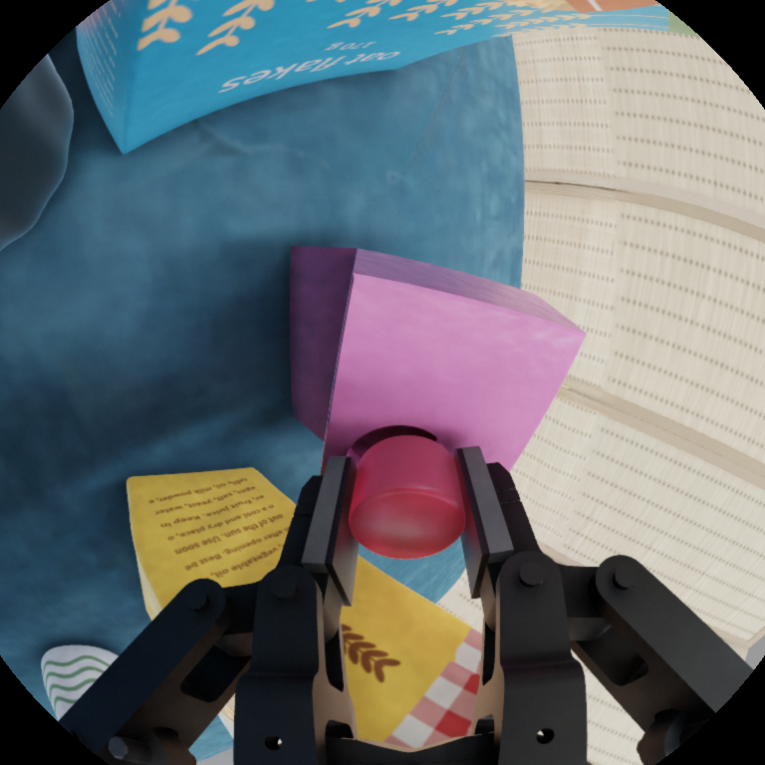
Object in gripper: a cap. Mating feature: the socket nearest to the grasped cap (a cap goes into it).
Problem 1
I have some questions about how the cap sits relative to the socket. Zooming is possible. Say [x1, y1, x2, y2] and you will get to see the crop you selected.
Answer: [320, 360, 540, 580]
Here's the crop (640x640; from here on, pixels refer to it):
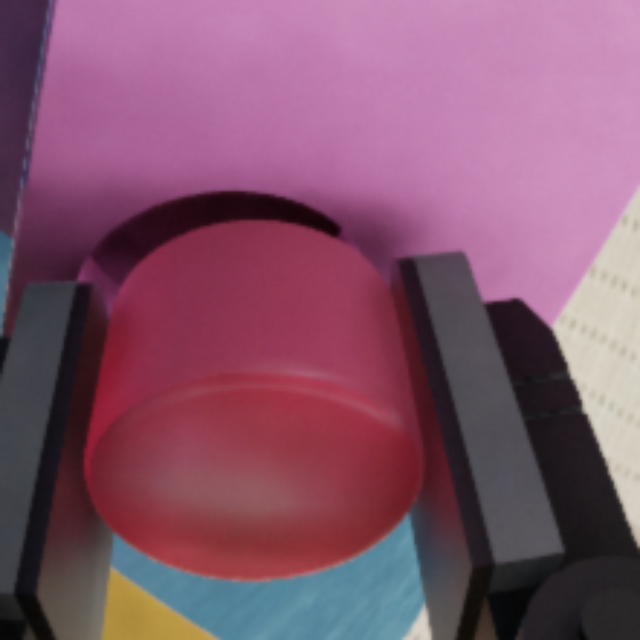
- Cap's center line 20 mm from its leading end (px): (254, 488)
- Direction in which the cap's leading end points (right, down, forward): [0.06, -0.41, 0.91]
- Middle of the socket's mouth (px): (221, 301)
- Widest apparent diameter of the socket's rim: 291 px
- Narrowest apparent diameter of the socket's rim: 197 px
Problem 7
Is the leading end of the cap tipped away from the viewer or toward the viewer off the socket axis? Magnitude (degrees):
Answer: Away, 9 degrees
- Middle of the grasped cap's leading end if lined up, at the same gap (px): (225, 340)
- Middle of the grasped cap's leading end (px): (253, 339)
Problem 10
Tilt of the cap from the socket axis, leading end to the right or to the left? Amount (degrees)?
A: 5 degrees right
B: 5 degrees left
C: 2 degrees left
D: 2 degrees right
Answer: A
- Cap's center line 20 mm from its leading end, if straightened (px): (275, 506)
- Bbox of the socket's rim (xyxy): [75, 191, 366, 389]
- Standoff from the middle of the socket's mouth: 5.5 mm
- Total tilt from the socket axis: 10 degrees
